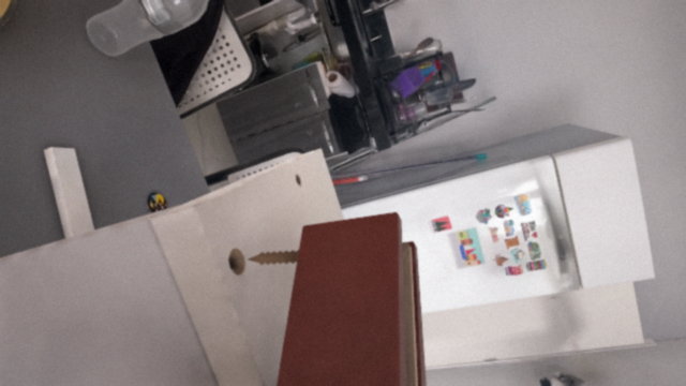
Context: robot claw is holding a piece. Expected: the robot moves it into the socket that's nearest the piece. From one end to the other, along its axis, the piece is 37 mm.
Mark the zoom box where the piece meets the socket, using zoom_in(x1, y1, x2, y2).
zoom_in(170, 180, 310, 320)
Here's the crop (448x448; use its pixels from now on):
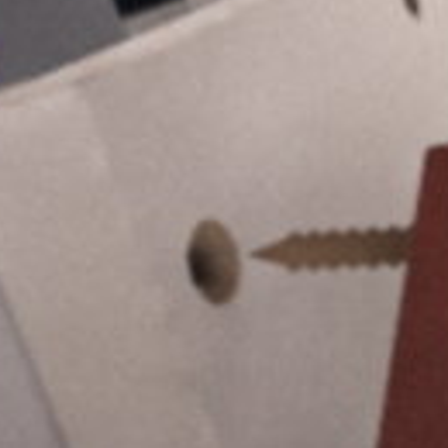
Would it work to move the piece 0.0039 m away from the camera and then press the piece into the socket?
Not yet. Swing the piece's rear end 8° up in the image, pivoting on its leading end. Then make that move, and push it straight in.
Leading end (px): [245, 254]
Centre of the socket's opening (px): [214, 262]
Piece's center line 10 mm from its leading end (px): [352, 248]
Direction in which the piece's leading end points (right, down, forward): [-0.94, 0.10, 0.32]
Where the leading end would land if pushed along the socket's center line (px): [188, 267]
